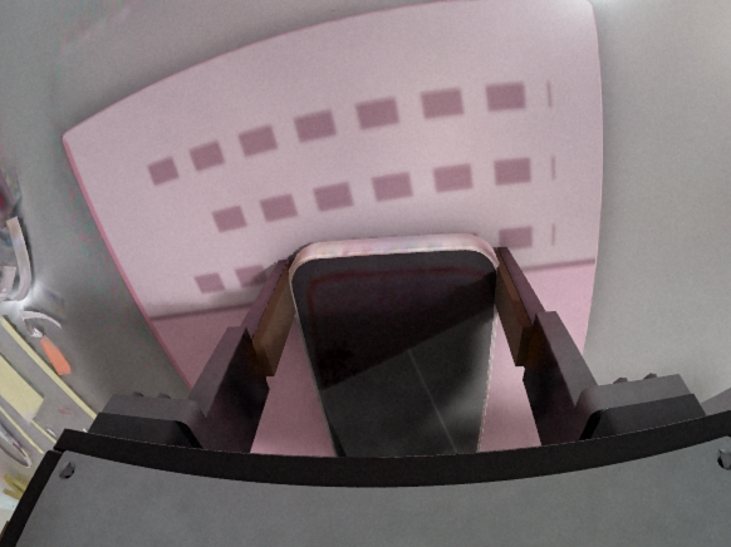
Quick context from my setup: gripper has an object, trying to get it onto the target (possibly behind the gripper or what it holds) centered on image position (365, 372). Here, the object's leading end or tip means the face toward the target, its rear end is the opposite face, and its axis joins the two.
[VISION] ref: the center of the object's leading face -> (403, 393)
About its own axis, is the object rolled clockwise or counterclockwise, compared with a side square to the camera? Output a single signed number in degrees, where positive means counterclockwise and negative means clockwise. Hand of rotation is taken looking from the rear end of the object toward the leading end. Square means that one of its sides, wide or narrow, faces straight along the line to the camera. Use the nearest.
3.1

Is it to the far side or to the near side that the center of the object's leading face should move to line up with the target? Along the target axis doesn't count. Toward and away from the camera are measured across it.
near side

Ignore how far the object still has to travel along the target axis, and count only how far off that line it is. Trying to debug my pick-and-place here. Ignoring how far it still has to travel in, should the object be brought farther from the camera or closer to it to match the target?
Closer

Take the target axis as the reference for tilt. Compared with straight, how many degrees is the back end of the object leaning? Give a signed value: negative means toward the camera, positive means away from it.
-1.7°

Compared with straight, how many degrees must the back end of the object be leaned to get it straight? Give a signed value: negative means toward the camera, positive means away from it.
+1.7°

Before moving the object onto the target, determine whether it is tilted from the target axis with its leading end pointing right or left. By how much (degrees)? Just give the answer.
0.6 degrees left
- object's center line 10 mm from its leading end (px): (403, 409)

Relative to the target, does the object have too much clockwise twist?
Yes.
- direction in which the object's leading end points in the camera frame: [0.06, -0.55, 0.83]
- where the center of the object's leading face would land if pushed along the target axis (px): (403, 386)
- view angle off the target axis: 45.7 degrees

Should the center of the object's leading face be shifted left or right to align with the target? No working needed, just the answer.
left

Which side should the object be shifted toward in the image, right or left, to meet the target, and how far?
Left, 18.7 mm
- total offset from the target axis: 20.5 mm
